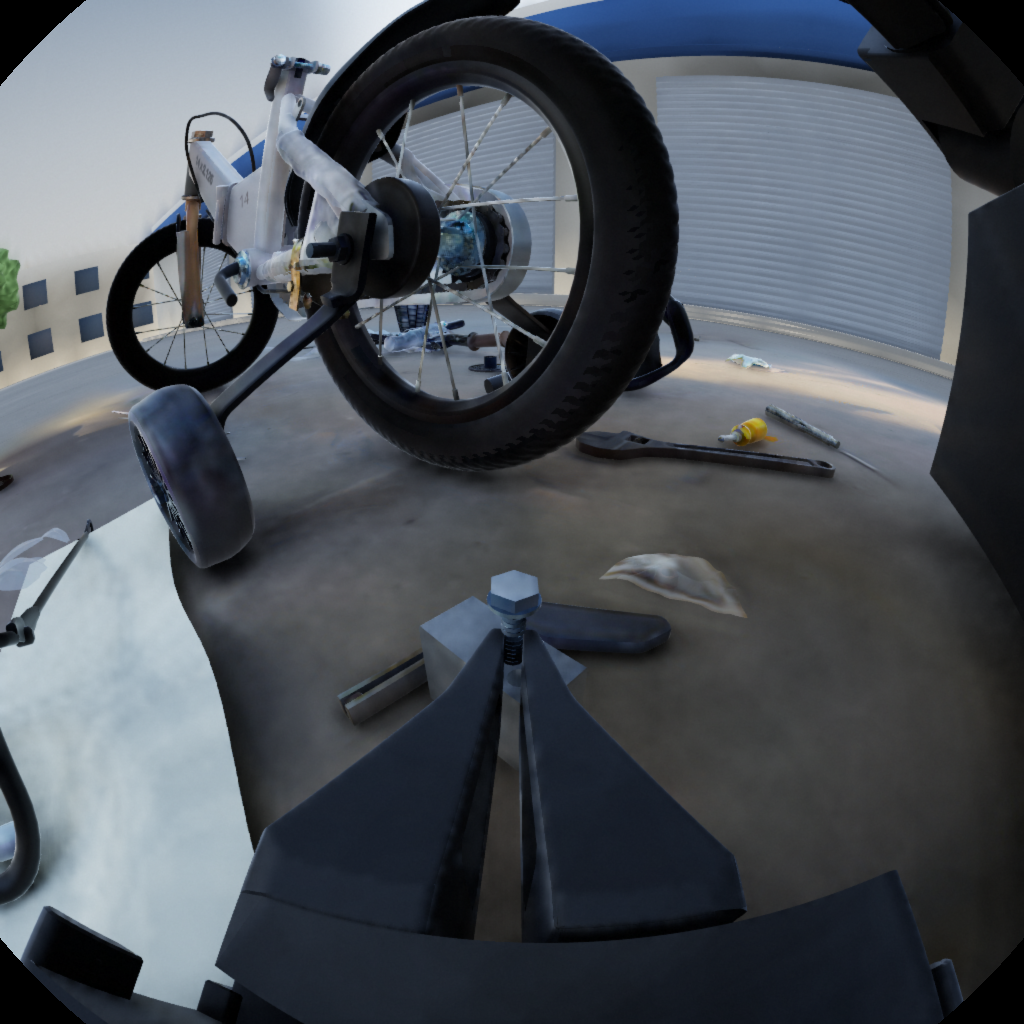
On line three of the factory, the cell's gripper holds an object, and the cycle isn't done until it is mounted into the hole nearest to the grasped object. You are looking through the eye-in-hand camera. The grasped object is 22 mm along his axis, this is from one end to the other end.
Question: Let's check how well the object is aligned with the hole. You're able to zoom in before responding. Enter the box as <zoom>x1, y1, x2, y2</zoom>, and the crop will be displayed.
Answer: <zoom>350, 530, 590, 770</zoom>
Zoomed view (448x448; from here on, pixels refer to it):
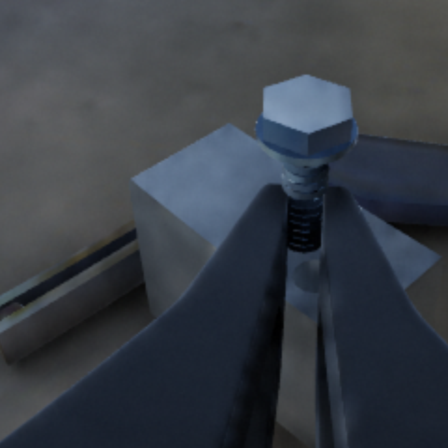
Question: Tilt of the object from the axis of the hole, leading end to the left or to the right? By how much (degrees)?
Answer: left, 1°
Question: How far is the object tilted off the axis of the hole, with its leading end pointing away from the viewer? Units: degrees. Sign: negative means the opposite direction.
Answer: -1
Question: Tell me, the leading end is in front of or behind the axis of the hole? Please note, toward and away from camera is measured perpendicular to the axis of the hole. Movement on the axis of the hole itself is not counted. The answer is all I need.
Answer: in front
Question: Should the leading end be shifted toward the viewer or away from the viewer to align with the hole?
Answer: away
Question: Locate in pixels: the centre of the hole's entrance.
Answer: (314, 276)
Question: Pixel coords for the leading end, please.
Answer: (303, 237)
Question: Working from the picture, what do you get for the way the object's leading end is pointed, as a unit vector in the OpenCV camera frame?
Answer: [-0.02, 0.89, 0.45]
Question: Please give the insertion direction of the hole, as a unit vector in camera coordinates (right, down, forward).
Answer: [0.00, 0.89, 0.46]
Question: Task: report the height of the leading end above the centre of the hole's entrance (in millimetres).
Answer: 16.6 mm
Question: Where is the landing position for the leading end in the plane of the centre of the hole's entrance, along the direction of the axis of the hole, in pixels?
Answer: (303, 317)
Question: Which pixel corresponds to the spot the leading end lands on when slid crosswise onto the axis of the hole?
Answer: (316, 195)
